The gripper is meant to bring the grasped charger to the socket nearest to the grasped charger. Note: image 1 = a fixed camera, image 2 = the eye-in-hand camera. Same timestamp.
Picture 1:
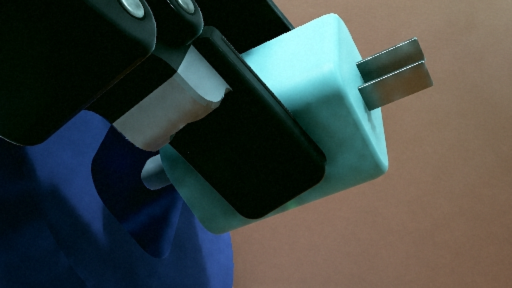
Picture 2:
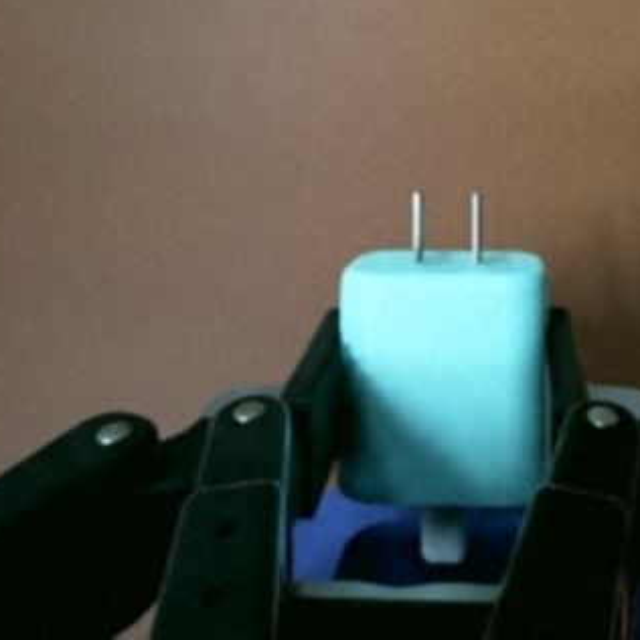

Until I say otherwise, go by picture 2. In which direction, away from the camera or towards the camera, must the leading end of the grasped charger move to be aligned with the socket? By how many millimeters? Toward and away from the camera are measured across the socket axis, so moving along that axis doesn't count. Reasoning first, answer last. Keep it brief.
Picture 2: leading end at (444, 558), socket at (443, 562)
Picture 1: leading end at (146, 176), socket at (144, 176)
Let g be the gap along the axis, d the offset away from picture 2's camera, and s the offset to the right in picture 2
s ≈ 0.2 mm
In picture 2 it looks 0.6 mm out along the axis: 0.85 g + 0.53 d = 0.6
In picture 1 it looks 0.3 mm across the axis (down is positive): 0.87 d + 0.49 s = 0.3
Solving: g = 0.6 mm, d = 0.2 mm
Answer: 0.2 mm towards

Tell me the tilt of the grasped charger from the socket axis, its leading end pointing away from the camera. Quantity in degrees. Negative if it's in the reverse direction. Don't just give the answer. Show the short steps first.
If it were straight, the grasped charger would be seen about 58° from end-on
It's seen about 61° from end-on
Its rear end leans 61 - 58 = 3° away from the camera, so its leading end points towards the camera
Answer: -3
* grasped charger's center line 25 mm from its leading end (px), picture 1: (229, 141)
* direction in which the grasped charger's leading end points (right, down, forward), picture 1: [-0.87, 0.36, 0.33]
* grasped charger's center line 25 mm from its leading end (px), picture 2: (445, 430)
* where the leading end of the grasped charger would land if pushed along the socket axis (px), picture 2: (444, 561)
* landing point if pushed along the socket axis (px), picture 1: (145, 177)
